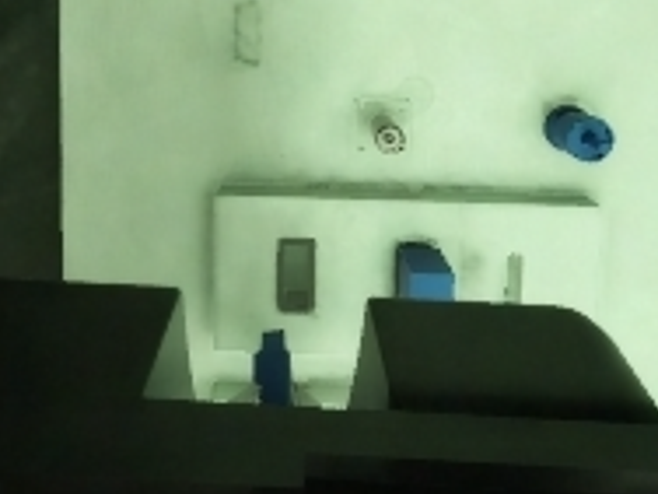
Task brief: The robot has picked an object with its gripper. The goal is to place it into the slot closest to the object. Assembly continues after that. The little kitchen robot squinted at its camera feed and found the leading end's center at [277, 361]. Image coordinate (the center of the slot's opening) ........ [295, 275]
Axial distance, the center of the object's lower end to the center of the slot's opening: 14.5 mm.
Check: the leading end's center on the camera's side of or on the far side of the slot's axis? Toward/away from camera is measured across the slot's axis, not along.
far side
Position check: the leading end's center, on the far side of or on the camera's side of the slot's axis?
far side
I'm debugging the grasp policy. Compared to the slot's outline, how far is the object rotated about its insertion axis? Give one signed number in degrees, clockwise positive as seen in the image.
-8°
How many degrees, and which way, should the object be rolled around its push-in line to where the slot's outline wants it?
8° clockwise.
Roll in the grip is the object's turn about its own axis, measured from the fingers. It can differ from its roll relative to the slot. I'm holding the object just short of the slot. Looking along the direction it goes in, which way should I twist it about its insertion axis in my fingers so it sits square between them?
Clockwise
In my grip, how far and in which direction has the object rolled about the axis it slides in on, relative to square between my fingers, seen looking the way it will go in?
9° counterclockwise
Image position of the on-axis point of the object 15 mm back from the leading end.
[275, 402]
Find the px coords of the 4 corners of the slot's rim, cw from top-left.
[284, 244], [308, 245], [307, 306], [283, 305]
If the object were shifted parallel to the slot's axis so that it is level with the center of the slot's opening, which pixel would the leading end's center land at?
[279, 329]
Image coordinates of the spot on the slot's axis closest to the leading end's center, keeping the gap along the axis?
[295, 303]
